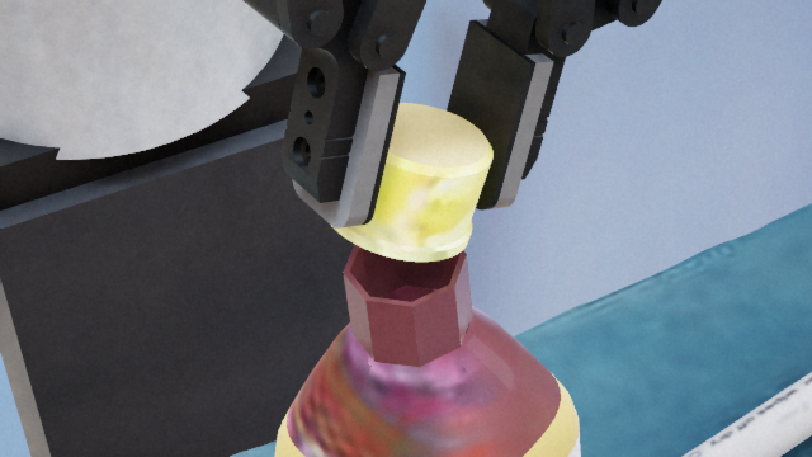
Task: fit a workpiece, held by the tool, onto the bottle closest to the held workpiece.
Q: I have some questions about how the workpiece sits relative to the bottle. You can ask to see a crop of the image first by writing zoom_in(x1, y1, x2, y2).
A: zoom_in(250, 100, 500, 350)
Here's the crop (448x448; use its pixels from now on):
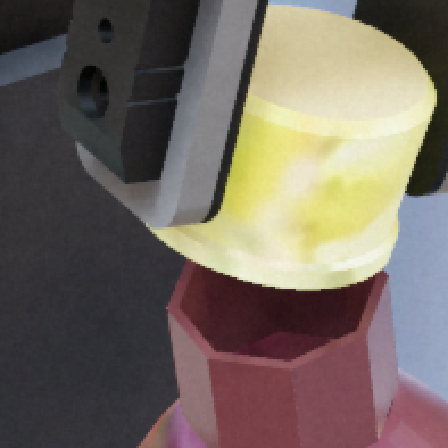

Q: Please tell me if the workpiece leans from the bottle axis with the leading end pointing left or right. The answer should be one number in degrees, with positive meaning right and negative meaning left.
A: -20

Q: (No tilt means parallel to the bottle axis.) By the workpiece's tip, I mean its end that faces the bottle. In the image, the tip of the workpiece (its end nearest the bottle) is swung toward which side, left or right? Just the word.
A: left

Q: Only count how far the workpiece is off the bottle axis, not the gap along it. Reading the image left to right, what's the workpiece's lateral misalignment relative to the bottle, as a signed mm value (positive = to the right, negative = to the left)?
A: -0.9 mm

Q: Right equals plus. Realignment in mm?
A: 0.9 mm

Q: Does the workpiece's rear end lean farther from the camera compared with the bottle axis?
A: yes

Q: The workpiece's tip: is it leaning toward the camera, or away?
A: toward

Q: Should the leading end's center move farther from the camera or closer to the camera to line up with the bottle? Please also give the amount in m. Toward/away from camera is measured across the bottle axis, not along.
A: farther, 0.0001 m
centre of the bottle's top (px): [276, 291]
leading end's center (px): [261, 219]
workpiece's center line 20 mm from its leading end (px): [303, 79]
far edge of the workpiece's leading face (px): [244, 150]
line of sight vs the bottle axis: 46°
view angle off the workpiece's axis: 61°
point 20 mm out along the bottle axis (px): [263, 172]
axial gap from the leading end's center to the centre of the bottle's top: 0.0125 m
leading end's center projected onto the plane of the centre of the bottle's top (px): [269, 292]
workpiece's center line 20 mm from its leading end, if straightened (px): [246, 96]
